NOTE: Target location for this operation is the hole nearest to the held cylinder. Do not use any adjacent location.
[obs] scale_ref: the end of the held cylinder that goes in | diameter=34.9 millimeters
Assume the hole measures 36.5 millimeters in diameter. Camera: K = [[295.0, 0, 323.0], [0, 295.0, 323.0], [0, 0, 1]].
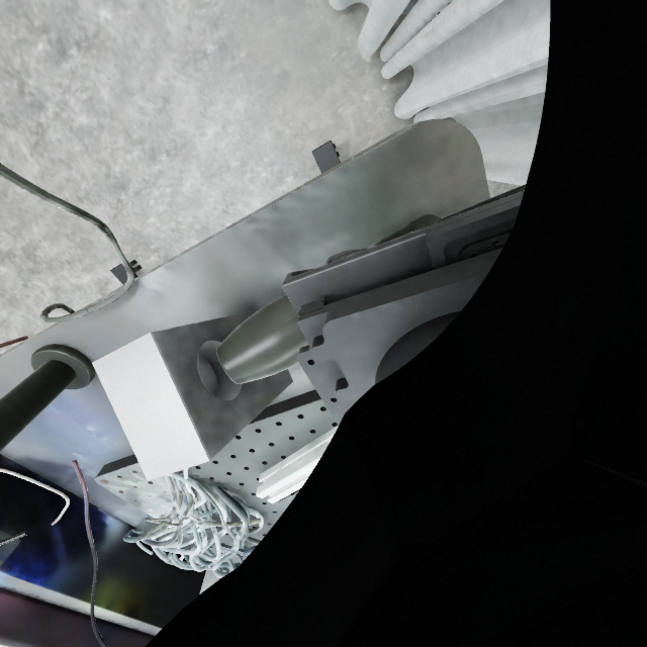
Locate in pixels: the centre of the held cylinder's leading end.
x=227, y=366

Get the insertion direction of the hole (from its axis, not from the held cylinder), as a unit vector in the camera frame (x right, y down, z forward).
[-0.88, 0.38, 0.29]

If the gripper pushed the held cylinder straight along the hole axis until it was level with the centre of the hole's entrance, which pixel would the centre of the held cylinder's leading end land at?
x=220, y=369

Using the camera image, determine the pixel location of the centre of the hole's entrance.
x=221, y=369

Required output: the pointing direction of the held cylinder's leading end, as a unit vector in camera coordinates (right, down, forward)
[-0.86, 0.50, -0.10]

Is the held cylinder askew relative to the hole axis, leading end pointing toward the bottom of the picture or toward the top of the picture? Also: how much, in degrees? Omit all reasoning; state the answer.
down, 7 degrees

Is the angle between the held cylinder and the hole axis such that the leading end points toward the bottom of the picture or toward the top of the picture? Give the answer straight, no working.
down

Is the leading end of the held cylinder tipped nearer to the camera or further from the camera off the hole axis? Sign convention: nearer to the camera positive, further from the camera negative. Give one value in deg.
+23

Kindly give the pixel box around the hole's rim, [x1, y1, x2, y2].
[196, 340, 242, 400]
